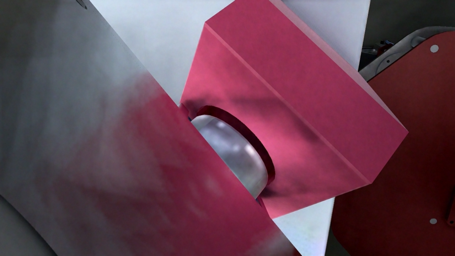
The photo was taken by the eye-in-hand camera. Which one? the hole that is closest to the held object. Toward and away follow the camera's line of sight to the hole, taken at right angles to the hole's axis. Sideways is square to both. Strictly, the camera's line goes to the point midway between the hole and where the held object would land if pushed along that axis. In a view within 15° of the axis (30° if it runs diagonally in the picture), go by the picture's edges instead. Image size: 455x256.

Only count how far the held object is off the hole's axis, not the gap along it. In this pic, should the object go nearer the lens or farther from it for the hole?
Nearer
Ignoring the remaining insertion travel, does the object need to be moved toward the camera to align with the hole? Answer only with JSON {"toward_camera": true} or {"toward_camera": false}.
{"toward_camera": true}
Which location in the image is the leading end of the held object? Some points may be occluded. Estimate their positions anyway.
[230, 151]
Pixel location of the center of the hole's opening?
[233, 147]
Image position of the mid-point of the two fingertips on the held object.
[204, 167]
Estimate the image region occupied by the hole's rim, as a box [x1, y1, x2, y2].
[196, 105, 274, 185]
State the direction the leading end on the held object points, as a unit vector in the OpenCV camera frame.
[0.65, -0.63, 0.42]
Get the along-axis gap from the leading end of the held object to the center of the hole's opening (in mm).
1.1
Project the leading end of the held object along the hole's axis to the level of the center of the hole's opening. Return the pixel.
[232, 149]
